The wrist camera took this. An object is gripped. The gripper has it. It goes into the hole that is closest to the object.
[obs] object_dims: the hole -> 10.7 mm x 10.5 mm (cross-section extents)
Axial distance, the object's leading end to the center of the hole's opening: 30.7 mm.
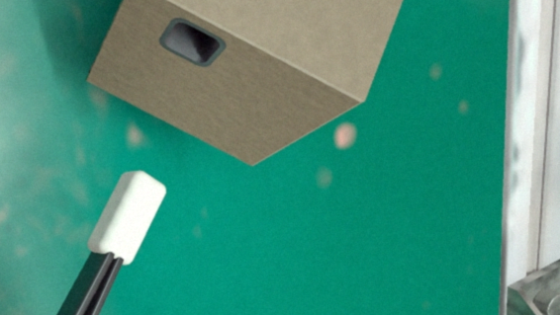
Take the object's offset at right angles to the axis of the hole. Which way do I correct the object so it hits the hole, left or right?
left

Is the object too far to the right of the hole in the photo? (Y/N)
Y

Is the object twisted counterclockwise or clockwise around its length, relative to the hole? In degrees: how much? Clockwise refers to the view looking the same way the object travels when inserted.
17 degrees clockwise

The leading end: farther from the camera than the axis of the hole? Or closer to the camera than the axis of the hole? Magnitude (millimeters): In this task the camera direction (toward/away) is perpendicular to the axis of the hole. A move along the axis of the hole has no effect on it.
4.2 mm farther

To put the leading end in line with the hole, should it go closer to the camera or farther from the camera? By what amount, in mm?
4.2 mm closer

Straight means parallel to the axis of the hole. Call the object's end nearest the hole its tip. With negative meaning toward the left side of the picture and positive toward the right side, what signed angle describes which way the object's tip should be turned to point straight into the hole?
-2°

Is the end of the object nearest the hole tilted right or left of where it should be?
right

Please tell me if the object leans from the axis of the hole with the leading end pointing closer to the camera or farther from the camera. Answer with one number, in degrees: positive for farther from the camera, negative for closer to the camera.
-4
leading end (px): (146, 178)
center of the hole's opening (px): (191, 43)
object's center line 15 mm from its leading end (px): (114, 240)
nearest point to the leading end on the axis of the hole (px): (134, 165)
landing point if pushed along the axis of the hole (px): (200, 59)
